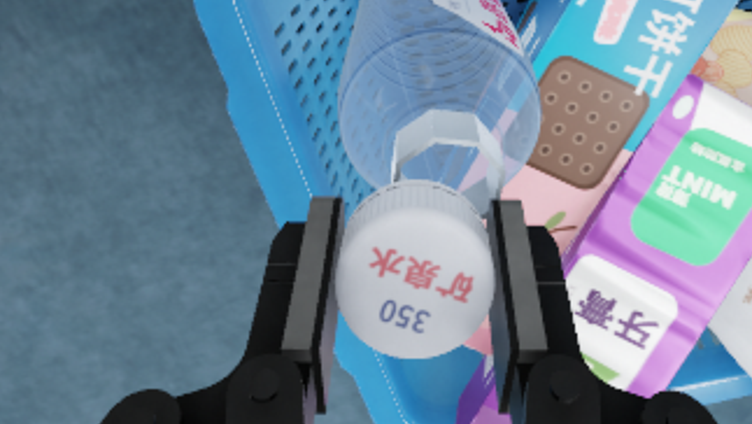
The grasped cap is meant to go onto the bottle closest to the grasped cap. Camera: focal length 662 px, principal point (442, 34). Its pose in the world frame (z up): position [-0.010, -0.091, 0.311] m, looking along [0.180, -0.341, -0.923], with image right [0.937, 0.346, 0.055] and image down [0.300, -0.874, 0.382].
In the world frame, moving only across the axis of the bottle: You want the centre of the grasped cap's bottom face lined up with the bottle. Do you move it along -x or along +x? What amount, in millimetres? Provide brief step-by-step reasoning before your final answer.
Move right ≈ 8.3 mm, along [0.92, 0.39, 0.00]
Move to the far side ≈ -9.9 mm, along [0.39, -0.92, 0.00]
x: 8.3 × 0.92 + -9.9 × 0.39 = 3.8 mm
So: +x, 3.8 mm
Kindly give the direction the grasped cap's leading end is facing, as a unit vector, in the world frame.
[0.11, -0.24, -0.96]
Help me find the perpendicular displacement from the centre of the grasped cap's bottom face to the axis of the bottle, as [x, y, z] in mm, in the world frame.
[3.8, 12.3, 0.0]
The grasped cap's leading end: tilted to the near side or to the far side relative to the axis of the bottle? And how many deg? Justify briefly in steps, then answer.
If it were straight, the grasped cap would be seen about 40° from end-on
It's seen about 25° from end-on
Its back end leans 40 - 25 = 15° to the near side, so its leading end points to the far side
So: Far side, 15 degrees
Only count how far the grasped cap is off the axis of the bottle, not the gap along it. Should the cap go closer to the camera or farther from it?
Closer
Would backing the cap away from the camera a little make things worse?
Yes
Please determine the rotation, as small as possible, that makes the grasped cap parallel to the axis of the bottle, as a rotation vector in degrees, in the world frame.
[14, 6, 0]
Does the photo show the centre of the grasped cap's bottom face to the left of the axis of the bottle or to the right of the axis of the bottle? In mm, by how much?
Left, 8.3 mm
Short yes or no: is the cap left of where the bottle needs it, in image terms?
Yes
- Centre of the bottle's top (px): (447, 187)
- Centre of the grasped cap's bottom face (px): (415, 249)
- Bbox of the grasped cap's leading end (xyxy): [342, 179, 488, 317]
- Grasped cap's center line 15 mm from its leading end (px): (415, 282)
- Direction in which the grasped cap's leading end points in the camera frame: [-0.04, -0.12, 0.99]
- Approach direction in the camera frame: [-0.05, -0.38, 0.92]
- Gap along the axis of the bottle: 8.7 mm
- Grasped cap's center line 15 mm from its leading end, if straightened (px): (416, 299)
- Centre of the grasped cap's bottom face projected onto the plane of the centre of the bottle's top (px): (414, 224)
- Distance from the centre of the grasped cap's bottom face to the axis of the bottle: 12.9 mm
